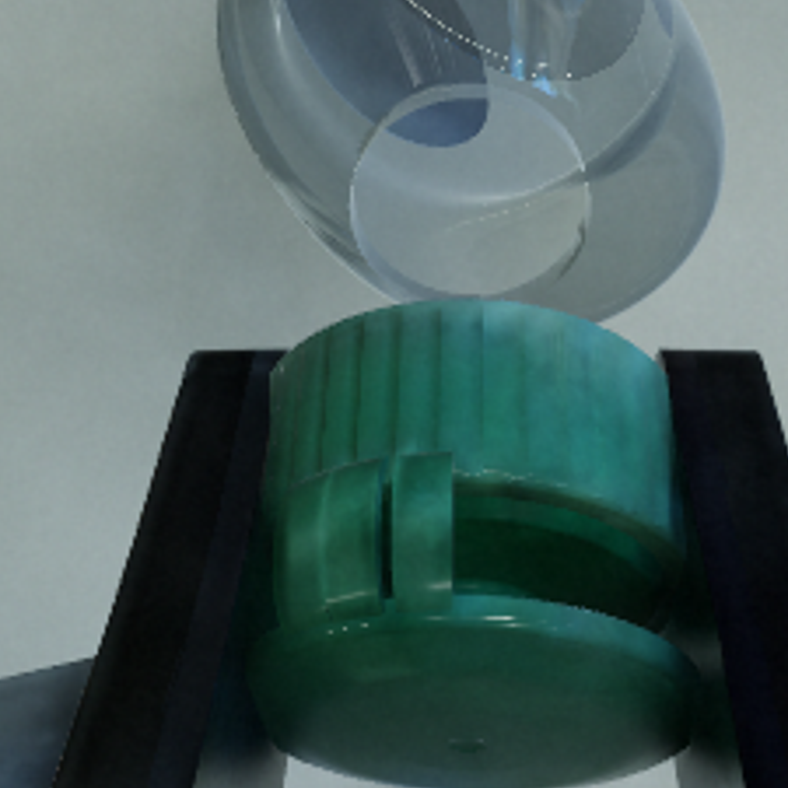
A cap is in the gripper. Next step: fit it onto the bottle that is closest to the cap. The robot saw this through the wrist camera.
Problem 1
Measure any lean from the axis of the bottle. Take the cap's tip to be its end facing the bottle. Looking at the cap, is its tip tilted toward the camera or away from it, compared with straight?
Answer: toward
